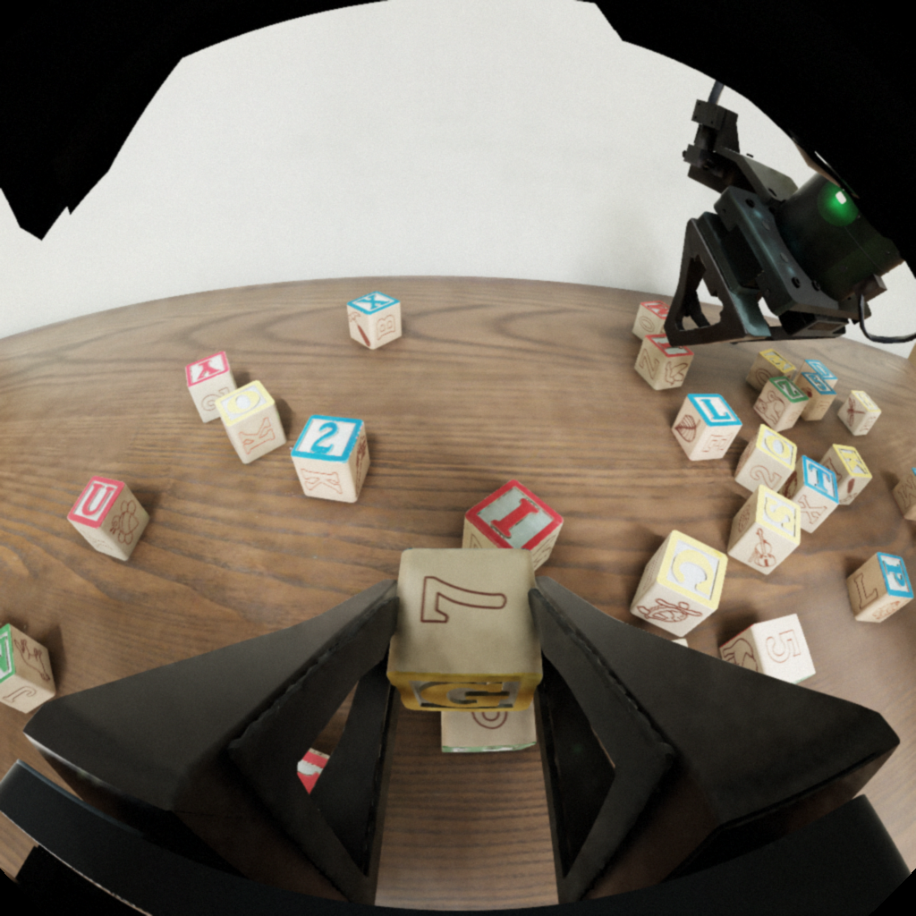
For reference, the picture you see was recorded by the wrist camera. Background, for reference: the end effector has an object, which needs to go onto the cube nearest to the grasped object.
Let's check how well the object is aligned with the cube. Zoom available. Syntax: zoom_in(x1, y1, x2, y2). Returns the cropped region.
zoom_in(340, 570, 580, 810)
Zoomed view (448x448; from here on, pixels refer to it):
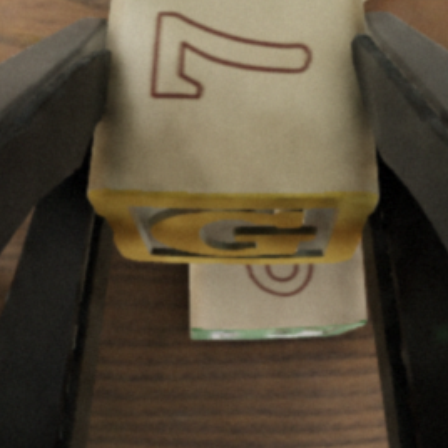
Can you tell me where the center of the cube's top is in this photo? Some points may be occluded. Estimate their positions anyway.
(278, 245)
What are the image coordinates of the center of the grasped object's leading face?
(239, 164)
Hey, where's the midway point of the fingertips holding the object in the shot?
(235, 58)
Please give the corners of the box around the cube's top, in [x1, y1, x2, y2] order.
[193, 161, 367, 331]
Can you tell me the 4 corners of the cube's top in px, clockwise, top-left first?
(193, 165), (354, 161), (367, 323), (193, 331)
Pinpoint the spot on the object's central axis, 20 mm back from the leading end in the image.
(236, 106)
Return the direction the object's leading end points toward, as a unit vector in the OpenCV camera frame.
[0.04, 0.74, 0.67]
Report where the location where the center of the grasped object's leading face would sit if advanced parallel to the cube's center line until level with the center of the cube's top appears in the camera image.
(229, 206)
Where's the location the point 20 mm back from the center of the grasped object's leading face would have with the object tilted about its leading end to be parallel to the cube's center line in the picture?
(249, 119)
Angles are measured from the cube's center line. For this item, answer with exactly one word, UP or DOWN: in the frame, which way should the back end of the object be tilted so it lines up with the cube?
DOWN
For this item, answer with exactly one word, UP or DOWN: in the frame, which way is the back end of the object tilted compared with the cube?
UP
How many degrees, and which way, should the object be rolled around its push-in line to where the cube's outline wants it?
2.4° counterclockwise.
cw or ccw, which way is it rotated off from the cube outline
cw
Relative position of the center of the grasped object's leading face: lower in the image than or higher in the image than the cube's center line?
higher
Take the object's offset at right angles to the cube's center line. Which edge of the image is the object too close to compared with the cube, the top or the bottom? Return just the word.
top
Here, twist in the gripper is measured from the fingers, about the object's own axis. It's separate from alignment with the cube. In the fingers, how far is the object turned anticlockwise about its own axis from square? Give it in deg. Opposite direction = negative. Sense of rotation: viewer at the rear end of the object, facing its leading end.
-1.2
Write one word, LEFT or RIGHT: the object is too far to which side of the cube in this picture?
LEFT
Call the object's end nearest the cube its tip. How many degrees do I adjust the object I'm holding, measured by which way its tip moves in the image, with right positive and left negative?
-4.2°
